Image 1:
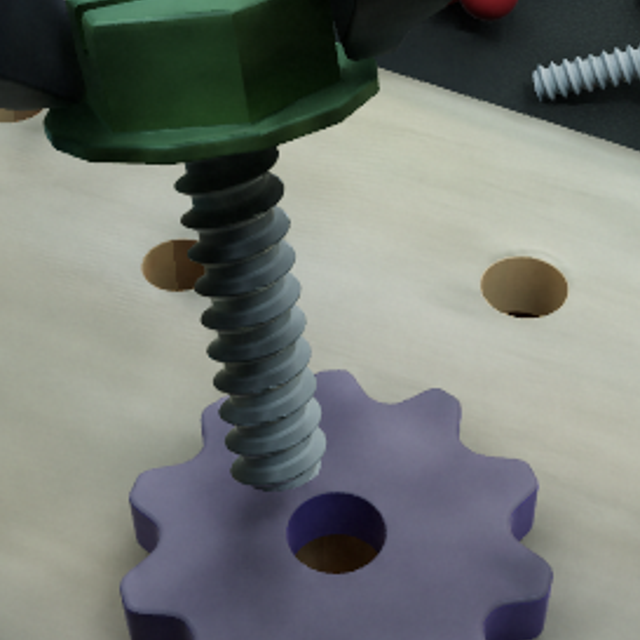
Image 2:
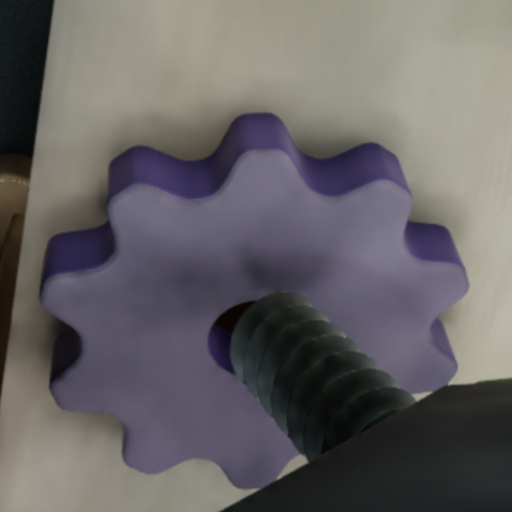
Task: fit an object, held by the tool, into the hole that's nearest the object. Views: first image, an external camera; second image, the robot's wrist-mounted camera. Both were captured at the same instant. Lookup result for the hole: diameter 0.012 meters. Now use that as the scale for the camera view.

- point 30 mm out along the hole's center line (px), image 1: (333, 363)
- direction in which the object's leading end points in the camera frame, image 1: [0.12, 0.89, 0.44]
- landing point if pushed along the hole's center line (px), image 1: (279, 512)
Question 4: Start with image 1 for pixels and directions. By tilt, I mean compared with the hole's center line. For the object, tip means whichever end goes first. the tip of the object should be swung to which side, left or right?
left
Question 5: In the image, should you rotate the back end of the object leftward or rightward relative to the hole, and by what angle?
Rightward, 7°
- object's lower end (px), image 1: (277, 472)
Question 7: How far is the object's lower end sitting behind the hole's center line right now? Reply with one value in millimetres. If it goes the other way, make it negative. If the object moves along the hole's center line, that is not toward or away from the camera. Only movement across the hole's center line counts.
3.3
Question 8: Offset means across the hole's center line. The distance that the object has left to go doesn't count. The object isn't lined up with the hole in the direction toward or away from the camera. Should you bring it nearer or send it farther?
Nearer
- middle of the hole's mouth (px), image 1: (336, 531)
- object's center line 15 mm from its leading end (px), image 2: (327, 390)
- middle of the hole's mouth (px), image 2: (257, 340)
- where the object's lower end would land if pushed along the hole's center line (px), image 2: (265, 291)
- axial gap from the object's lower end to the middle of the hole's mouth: 7.7 mm
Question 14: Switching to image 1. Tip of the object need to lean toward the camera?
No
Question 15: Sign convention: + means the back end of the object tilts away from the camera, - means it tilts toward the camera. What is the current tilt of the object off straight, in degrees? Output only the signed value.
+20
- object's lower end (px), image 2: (272, 331)
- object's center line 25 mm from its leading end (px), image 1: (242, 282)
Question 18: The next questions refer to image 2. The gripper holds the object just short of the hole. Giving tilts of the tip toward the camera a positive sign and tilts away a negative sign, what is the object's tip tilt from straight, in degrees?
-11°
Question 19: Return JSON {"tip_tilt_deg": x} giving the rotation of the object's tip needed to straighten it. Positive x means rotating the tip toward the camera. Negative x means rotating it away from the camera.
{"tip_tilt_deg": 11}
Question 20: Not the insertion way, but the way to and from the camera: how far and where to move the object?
7.3 mm farther from the camera
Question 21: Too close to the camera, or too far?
Too close.
